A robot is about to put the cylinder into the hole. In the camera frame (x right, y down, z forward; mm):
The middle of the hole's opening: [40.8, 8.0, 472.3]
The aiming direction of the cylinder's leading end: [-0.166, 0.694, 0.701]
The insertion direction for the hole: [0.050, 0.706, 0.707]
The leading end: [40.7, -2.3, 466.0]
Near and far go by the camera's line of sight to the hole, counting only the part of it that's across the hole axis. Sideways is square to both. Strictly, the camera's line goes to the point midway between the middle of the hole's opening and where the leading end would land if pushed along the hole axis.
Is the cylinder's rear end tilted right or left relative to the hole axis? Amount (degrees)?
12.4 deg right
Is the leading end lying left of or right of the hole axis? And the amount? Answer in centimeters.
0.02 cm right
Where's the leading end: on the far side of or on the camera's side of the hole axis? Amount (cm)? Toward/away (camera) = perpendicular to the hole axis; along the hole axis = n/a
0.28 cm to the far side
